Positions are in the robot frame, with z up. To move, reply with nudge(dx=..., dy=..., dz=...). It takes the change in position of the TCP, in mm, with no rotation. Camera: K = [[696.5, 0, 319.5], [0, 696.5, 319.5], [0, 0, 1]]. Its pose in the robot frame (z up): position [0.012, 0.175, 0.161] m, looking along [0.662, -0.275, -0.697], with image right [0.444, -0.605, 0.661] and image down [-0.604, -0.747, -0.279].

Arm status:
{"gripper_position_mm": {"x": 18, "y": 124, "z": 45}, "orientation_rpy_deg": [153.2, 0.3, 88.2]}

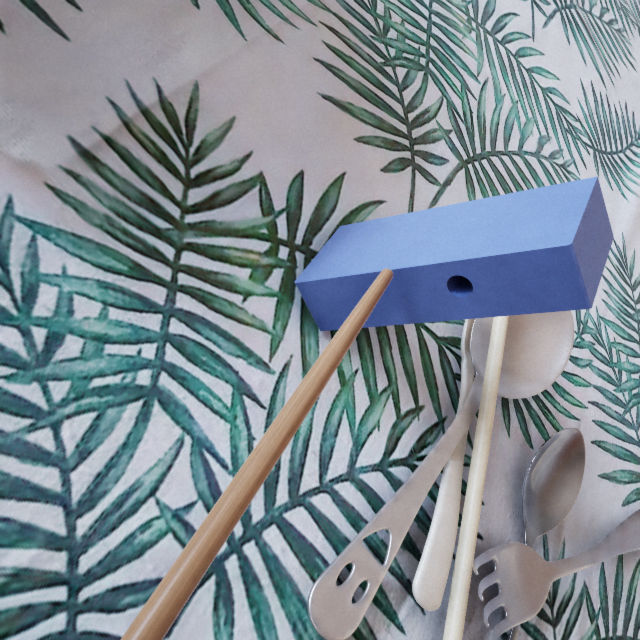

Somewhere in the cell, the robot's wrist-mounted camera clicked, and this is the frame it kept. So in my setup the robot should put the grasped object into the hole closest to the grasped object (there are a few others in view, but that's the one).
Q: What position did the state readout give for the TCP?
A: {"x": 18, "y": 124, "z": 45}

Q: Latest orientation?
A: [153.2, 0.3, 88.2]

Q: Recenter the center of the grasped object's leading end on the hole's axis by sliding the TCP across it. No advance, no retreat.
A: nudge(dx=0, dy=-14, dz=14)

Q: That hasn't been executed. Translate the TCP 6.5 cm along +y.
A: nudge(dx=0, dy=65, dz=0)
